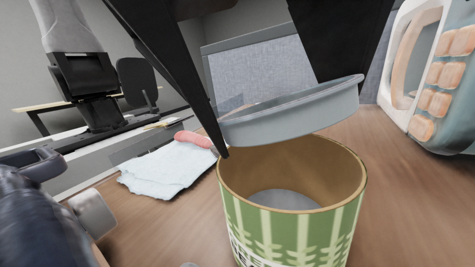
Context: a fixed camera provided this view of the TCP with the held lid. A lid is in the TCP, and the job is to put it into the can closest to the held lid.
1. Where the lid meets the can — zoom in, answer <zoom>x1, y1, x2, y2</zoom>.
<zoom>170, 7, 430, 267</zoom>
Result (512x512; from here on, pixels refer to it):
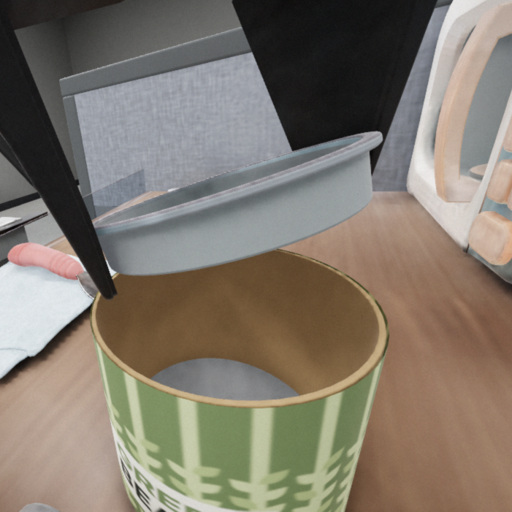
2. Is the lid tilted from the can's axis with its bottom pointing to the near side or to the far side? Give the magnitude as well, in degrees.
8 degrees to the near side
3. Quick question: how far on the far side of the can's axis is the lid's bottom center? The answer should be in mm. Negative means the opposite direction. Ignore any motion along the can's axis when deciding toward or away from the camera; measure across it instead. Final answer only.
8.0
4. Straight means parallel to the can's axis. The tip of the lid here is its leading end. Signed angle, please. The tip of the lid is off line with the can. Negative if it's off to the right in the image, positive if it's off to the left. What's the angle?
-14°
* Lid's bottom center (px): (221, 226)
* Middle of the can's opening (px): (219, 293)
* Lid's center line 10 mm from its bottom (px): (210, 187)
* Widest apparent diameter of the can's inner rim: 281 px
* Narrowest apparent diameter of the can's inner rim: 152 px
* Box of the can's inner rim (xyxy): [95, 245, 376, 398]
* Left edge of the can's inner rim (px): (102, 290)
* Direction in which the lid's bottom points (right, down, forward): [0.33, 0.93, 0.18]
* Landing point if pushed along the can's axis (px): (222, 277)
